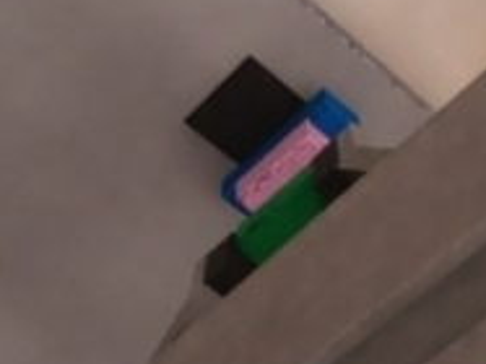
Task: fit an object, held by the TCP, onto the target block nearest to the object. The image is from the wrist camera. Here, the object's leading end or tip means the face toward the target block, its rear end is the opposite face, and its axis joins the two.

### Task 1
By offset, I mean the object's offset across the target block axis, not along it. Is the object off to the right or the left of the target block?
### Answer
It's off to the right.

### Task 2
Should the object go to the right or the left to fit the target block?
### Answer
It should go to the left.

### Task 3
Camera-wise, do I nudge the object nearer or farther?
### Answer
farther

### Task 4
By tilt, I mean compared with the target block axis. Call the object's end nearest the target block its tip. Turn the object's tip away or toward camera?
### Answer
toward

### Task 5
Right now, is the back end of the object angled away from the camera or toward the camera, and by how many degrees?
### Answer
Toward the camera, 10 degrees

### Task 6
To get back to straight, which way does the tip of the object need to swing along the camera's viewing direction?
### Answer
Toward the camera

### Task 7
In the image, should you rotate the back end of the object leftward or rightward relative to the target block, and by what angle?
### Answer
Rightward, 6°

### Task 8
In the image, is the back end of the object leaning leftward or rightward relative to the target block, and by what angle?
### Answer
Leftward, 6°
